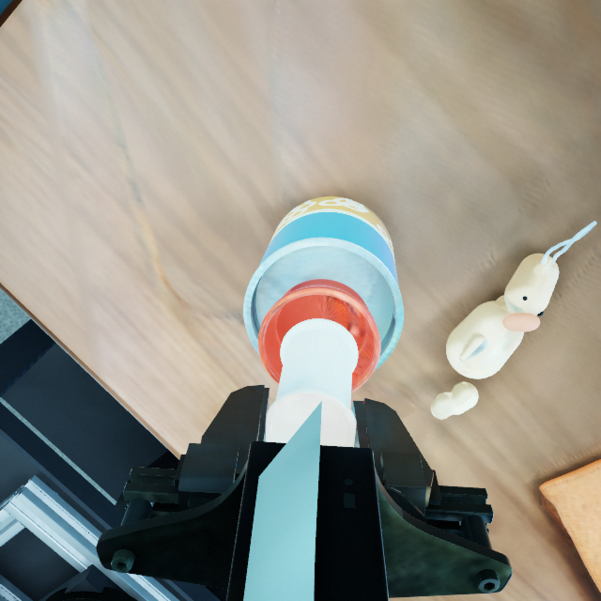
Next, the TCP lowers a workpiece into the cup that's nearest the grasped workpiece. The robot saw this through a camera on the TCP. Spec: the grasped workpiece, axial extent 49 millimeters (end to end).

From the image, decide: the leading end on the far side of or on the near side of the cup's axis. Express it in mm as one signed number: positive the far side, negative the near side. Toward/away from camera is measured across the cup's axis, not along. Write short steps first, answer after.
Leading end at [319, 352], cup at [318, 347]
Gap along the axis ≈ 4.9 mm
Pushed straight in, it lands at [320, 346]
Its miss has a component of 0.6 px to the near side
Scale that way ≈ 2.34 px/mm
Offset = 0.6 / 2.34 = 0.3 mm
Answer: -0.3
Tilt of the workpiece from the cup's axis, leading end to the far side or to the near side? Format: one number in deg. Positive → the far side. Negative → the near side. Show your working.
If it were straight, the workpiece would be seen about 27° from end-on
It's seen about 30° from end-on
Its back end leans 30 - 27 = 3° to the far side, so its leading end points to the near side
Answer: -3
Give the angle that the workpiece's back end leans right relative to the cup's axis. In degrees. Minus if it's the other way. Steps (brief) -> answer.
Leading end at [319, 352]
30 mm back along its center line: [314, 397]
If it were straight, that would be at [313, 392]
The difference has a component of 1.3 px right
At about 2.99 px/mm, that's 1.3 / 2.99 = 0.4 mm
Its back end leans asin(0.4 / 30) = 1° that way, so its leading end points left
Answer: 1
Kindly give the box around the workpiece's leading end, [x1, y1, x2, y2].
[280, 317, 358, 385]
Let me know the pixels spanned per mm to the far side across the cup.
2.3
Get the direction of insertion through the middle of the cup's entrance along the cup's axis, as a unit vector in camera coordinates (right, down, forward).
[0.09, -0.37, 0.92]
